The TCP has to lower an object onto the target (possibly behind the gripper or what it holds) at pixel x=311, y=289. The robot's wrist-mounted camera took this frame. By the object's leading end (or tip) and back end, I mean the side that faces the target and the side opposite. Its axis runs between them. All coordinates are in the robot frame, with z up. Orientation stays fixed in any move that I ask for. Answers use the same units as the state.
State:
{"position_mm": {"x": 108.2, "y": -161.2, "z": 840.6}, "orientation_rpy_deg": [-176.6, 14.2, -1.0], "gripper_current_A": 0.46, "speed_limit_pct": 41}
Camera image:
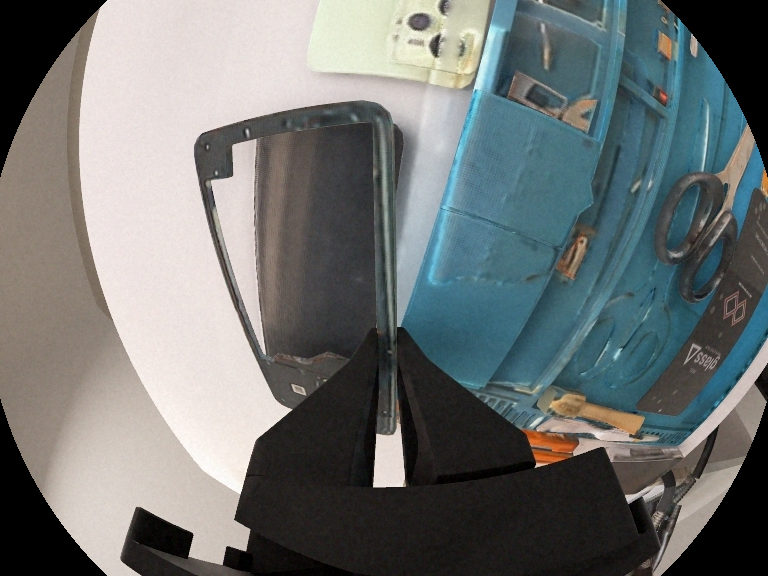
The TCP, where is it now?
{"x": 108.2, "y": -161.2, "z": 840.6}
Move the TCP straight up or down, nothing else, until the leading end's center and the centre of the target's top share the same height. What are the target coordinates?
{"x": 108.2, "y": -161.2, "z": 822.8}
